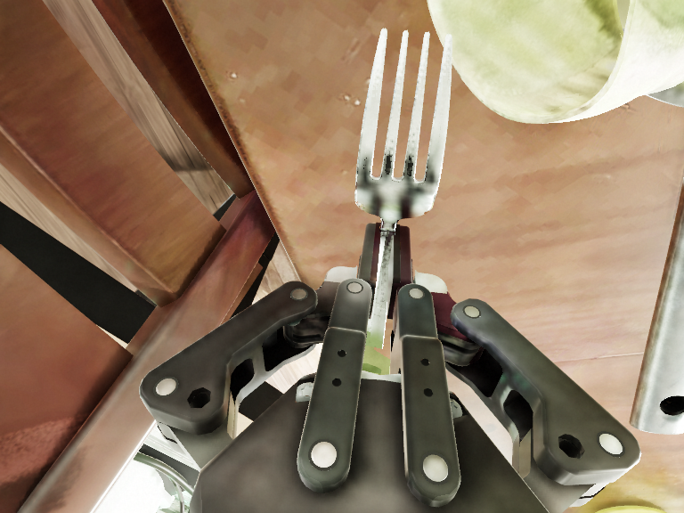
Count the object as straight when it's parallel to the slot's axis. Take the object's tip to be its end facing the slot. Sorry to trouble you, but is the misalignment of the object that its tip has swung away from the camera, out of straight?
Yes
